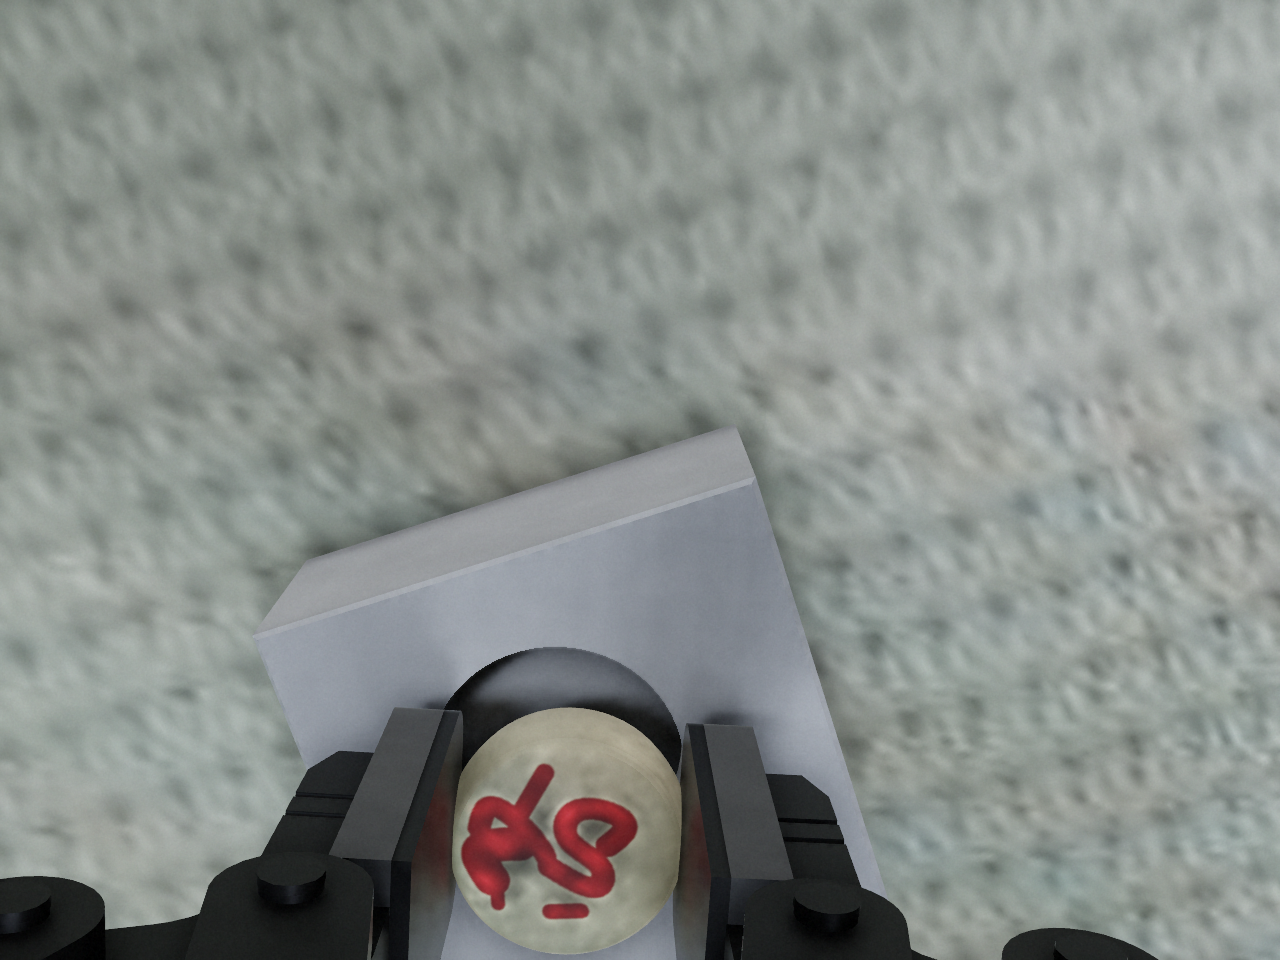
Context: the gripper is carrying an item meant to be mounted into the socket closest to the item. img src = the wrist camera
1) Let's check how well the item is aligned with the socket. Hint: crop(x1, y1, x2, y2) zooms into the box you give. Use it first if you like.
crop(310, 380, 890, 960)
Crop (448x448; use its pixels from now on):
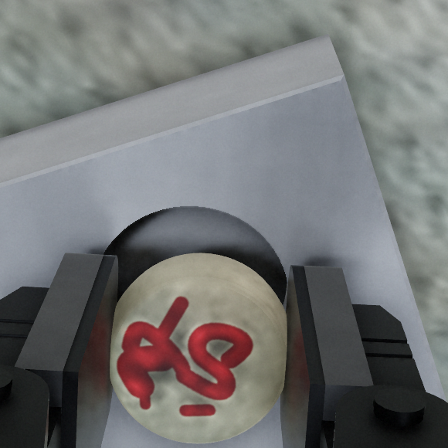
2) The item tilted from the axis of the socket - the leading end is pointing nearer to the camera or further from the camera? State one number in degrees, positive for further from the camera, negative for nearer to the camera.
1
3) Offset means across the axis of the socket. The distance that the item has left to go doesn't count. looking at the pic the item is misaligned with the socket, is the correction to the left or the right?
to the left
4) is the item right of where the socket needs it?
yes
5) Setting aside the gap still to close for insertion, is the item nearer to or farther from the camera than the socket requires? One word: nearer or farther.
farther
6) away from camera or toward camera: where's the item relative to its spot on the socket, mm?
away from camera, 4.3 mm
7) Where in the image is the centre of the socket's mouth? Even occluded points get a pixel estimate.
[190, 299]
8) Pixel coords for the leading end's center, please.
[200, 329]
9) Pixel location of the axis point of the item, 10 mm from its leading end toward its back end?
[198, 362]
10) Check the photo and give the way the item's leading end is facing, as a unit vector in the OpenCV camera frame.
[-0.02, -0.22, 0.98]
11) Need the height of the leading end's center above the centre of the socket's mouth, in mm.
0.2
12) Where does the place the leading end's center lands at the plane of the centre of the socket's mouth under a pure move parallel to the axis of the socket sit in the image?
[200, 329]
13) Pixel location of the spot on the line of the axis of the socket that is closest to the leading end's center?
[190, 300]
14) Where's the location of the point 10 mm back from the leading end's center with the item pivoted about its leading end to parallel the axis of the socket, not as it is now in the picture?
[197, 363]
